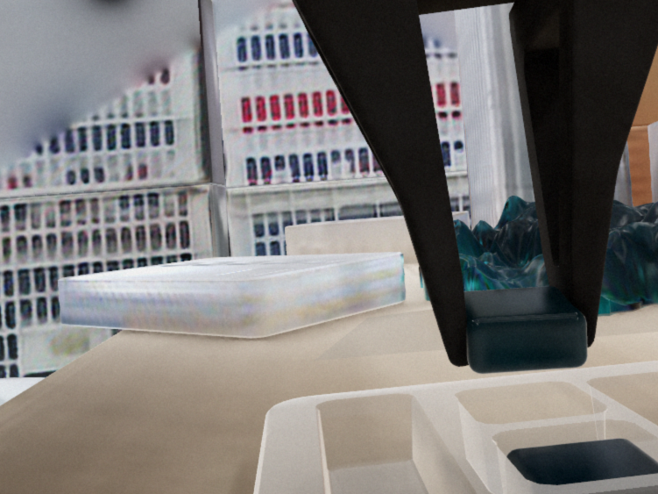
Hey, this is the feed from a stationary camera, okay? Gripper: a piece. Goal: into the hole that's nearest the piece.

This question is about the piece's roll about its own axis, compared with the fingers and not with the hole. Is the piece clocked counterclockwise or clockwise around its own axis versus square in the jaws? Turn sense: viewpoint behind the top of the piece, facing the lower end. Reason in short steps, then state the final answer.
Across its lower end, its midline runs from (463, 357) to (573, 350)
Square in the fingers, that would run from (463, 357) to (574, 350)
So it's rolled about 2° counterclockwise
=> Counterclockwise
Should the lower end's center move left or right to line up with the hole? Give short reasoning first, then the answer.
Lower end at (518, 353), hole at (526, 400)
Gap along the axis ≈ 7.9 mm
Pushed straight in, it lands at (522, 397)
Its miss has a component of 4.5 px left
Scale that way ≈ 5.63 px/mm
Offset = 4.5 / 5.63 = 0.8 mm
=> Right
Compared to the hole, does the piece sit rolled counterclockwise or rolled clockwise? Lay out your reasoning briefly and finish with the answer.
Across its lower end, its midline runs from (463, 357) to (573, 350)
Matched to the hole, that would run from (464, 359) to (572, 348)
So it's rolled about 6° clockwise
=> Clockwise
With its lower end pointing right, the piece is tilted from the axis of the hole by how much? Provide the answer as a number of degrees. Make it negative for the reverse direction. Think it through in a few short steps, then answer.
Lower end at (518, 353)
10 mm back along its center line: (516, 300)
If it were straight, that would be at (514, 298)
The difference has a component of 2.2 px right
At about 5.59 px/mm, that's 2.2 / 5.59 = 0.4 mm
Its top leans asin(0.4 / 10) = 2° that way, so its lower end points left
=> -2
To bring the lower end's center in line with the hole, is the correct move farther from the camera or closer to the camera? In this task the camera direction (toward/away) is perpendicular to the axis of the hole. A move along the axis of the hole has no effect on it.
Closer
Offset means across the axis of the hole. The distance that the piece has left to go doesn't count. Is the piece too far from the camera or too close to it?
Too far from the camera, by 2.2 mm.
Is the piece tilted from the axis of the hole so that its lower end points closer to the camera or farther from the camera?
Farther
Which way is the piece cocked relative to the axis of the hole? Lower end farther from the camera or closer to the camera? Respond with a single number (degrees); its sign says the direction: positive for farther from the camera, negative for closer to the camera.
8
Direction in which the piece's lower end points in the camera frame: [0.06, 0.99, 0.13]
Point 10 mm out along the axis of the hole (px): (522, 344)
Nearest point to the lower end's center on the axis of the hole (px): (523, 356)
